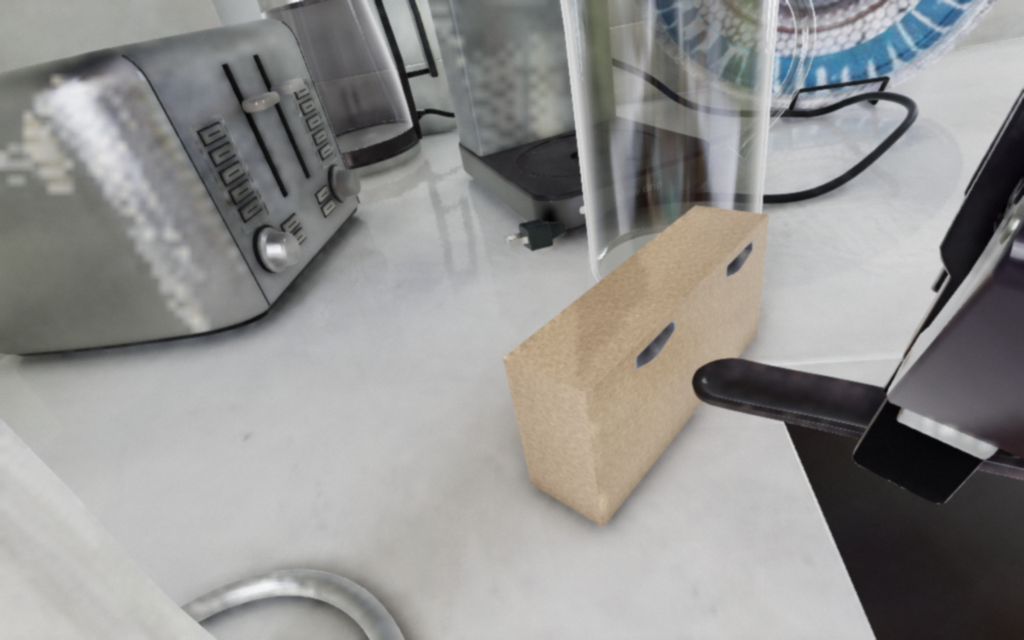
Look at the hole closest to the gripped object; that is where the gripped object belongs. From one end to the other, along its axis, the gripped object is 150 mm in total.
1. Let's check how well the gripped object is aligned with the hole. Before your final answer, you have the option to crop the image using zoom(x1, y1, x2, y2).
zoom(520, 200, 900, 580)
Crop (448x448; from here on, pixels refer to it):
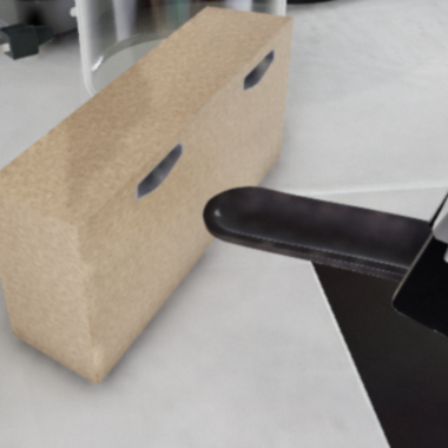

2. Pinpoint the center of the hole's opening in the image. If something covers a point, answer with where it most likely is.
(160, 173)

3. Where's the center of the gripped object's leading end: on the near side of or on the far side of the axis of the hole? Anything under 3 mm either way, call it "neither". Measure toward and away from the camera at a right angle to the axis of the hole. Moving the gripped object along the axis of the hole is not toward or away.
near side

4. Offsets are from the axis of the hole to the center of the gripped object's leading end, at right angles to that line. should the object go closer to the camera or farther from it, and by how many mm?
farther from the camera, 8.6 mm

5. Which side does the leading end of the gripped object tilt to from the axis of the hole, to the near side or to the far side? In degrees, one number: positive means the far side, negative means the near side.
3.5

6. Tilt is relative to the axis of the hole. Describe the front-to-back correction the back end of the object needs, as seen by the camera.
Leaning away from the camera

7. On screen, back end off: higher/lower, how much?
Higher, 5.1°

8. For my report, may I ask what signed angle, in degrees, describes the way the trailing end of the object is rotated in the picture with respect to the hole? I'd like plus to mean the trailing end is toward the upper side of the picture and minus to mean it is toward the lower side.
+5.1°

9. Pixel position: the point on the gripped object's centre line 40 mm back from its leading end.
(356, 241)

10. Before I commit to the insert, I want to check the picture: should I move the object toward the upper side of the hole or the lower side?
Move it toward the upper side in the picture.

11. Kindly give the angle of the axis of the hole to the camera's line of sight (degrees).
65.9°

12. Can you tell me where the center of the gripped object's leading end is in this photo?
(207, 205)

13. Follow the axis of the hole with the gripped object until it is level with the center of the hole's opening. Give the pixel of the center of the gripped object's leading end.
(145, 183)
